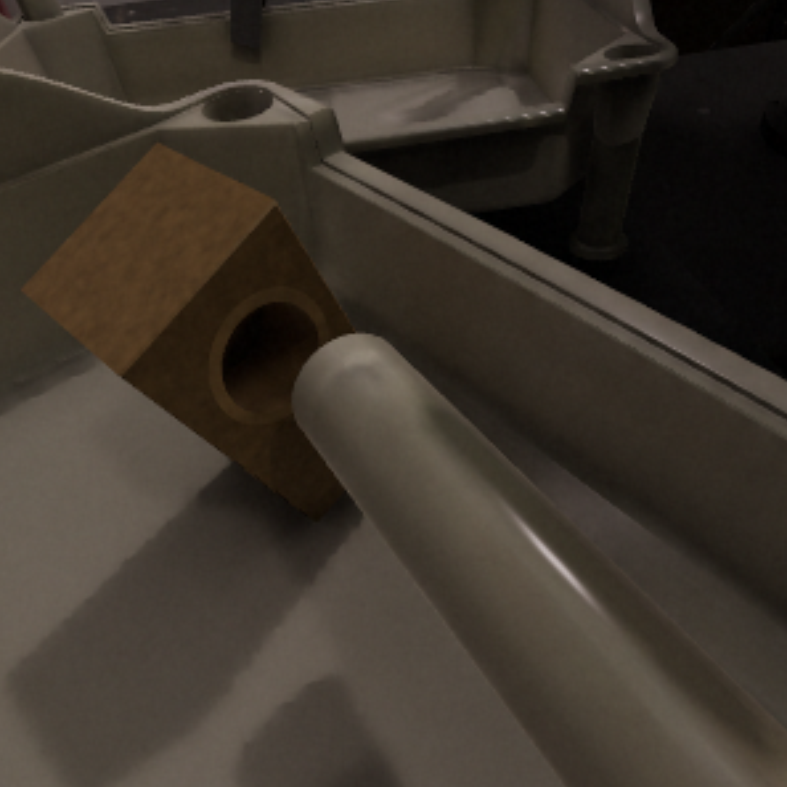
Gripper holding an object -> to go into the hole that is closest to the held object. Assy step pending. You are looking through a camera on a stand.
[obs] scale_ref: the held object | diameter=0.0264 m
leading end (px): (348, 390)
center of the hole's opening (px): (273, 360)
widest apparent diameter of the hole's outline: 116 px
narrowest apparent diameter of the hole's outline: 91 px
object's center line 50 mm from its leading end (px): (481, 543)
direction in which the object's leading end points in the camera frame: [-0.53, -0.66, 0.53]

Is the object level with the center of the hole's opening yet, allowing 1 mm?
no
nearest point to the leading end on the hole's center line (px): (338, 405)
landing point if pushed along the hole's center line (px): (282, 346)

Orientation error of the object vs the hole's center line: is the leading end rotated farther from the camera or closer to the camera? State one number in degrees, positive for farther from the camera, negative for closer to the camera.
9

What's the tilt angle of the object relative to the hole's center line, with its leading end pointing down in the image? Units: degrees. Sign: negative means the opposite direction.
-11

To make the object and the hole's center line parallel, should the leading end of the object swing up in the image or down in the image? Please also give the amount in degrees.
down, 11°

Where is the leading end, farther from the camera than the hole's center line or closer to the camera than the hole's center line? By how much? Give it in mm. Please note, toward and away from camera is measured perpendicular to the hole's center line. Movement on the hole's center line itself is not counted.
farther, 0.1 mm
